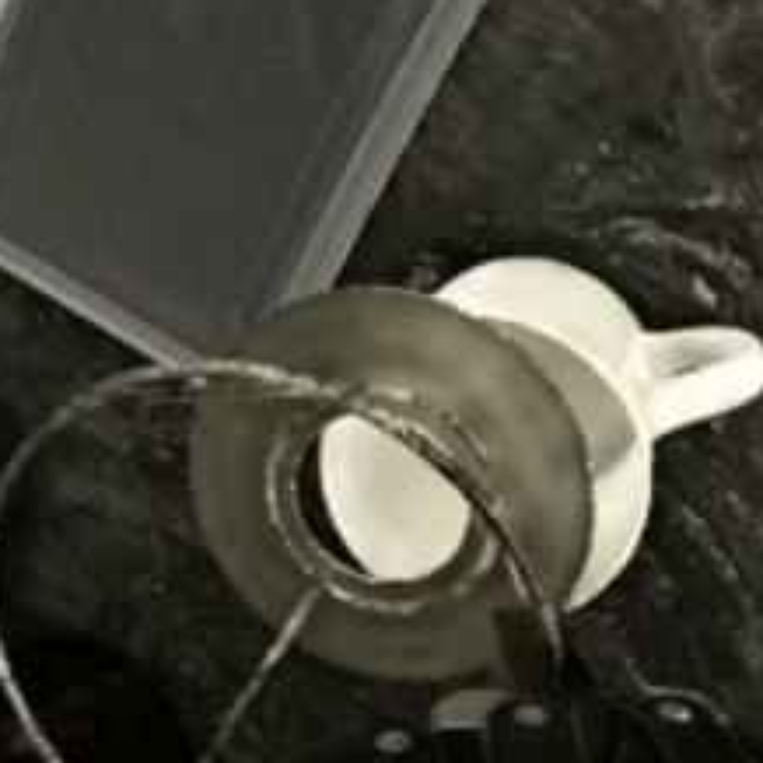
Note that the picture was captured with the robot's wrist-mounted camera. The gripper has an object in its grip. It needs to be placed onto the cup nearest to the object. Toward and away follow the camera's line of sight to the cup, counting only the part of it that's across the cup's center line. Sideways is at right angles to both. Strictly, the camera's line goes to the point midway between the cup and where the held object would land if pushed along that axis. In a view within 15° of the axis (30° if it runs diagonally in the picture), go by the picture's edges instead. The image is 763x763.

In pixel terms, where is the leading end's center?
(381, 497)
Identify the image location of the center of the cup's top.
(479, 479)
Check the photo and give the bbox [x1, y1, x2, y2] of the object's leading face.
[189, 286, 595, 678]
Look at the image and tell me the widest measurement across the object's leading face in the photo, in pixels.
424
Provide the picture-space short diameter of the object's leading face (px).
372
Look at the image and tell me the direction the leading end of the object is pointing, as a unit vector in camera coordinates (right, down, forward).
[0.30, -0.43, 0.85]
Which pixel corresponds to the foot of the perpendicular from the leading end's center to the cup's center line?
(475, 485)
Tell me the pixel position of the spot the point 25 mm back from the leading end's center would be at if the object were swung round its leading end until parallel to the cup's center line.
(348, 544)
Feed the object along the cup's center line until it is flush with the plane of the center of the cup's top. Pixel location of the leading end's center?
(385, 491)
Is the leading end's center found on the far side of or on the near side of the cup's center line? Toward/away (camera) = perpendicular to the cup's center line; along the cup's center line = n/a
Far side
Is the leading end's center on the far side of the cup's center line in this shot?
Yes
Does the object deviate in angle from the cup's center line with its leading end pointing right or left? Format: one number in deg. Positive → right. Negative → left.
1
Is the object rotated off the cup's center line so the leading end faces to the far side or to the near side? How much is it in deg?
0°
